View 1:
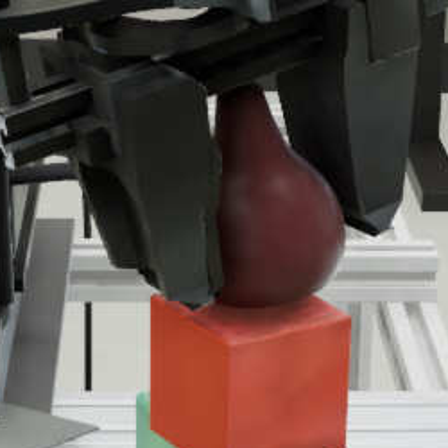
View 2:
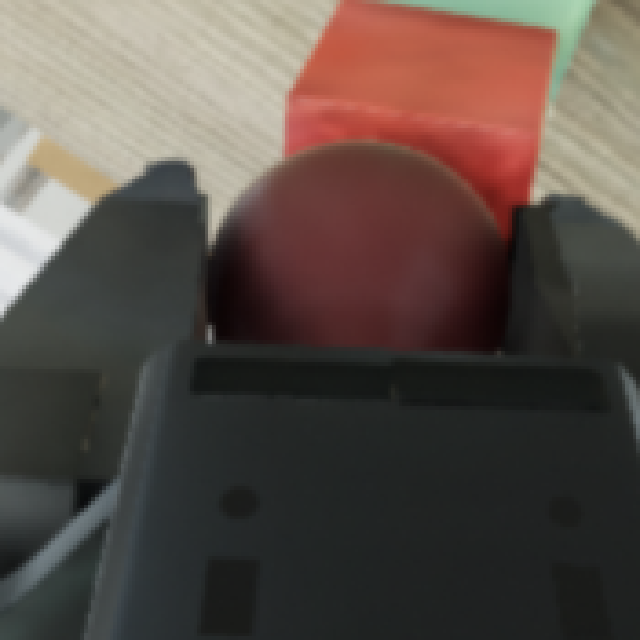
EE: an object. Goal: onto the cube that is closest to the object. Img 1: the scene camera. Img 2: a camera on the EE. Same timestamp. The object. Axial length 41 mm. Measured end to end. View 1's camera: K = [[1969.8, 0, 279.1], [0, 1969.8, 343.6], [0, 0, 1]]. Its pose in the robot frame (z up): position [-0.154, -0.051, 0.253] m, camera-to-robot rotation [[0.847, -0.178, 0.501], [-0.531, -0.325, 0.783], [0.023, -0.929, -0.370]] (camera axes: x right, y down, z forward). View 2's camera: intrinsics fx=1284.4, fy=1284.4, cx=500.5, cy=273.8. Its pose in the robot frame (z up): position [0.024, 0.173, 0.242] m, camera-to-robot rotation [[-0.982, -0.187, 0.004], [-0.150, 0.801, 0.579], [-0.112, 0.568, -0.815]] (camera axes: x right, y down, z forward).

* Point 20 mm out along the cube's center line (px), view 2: [368, 327]
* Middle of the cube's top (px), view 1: [251, 304]
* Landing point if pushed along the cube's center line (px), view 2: [370, 220]
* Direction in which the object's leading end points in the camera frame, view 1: [0.13, 0.88, 0.46]
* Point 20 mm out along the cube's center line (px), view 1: [253, 207]
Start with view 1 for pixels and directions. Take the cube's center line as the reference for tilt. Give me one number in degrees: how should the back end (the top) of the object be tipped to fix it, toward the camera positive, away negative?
-6°
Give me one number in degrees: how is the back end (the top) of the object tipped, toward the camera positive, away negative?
+6°
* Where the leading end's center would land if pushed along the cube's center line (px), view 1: [266, 301]
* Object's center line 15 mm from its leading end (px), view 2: [359, 326]
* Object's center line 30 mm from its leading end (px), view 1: [245, 135]
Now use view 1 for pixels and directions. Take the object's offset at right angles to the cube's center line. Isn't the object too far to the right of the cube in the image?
Yes
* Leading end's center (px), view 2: [361, 244]
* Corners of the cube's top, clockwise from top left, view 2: [284, 88], [547, 138], [506, 346], [271, 301]
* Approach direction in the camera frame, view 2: [0.11, -0.57, 0.82]
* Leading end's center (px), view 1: [267, 276]
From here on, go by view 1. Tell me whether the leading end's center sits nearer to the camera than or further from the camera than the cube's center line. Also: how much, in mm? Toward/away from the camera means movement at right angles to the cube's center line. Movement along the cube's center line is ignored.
Further, 2.1 mm
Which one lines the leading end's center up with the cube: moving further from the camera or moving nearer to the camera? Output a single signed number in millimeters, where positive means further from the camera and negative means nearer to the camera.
-2.1
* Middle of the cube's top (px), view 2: [401, 224]
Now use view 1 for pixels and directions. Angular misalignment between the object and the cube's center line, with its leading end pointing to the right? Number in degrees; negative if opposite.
9
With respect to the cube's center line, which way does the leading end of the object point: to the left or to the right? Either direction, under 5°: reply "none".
Right
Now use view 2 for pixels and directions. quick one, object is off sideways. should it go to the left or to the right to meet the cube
to the right
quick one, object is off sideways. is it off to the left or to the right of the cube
to the left
